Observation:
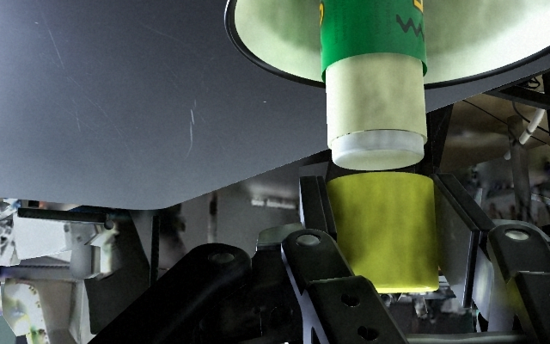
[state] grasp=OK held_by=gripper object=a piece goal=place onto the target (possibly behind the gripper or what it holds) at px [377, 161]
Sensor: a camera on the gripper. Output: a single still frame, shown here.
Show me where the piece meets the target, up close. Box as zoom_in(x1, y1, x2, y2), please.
zoom_in(270, 90, 520, 340)
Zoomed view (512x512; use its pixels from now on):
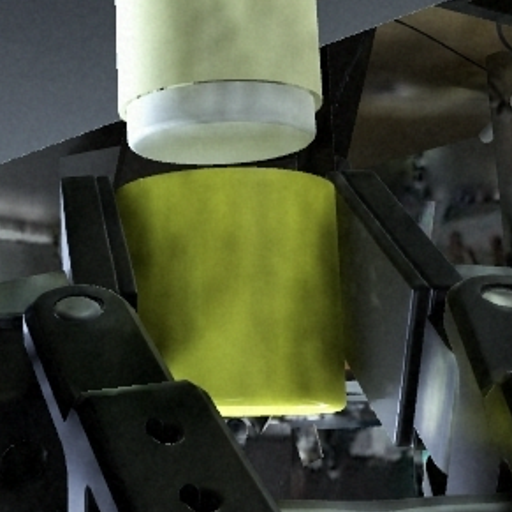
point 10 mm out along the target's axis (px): (224,219)
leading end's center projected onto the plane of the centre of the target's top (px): (221,159)
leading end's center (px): (222,193)
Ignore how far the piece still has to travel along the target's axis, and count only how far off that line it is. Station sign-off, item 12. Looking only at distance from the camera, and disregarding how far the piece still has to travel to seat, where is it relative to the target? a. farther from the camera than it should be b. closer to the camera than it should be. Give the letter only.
a
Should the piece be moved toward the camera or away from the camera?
toward the camera
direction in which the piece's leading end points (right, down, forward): [0.00, -0.97, 0.24]
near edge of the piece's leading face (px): (221,167)
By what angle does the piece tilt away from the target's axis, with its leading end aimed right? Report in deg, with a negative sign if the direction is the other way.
0
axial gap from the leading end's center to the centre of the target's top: 4.9 mm
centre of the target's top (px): (220,145)
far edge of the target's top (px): (221,166)
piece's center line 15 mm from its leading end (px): (226,300)
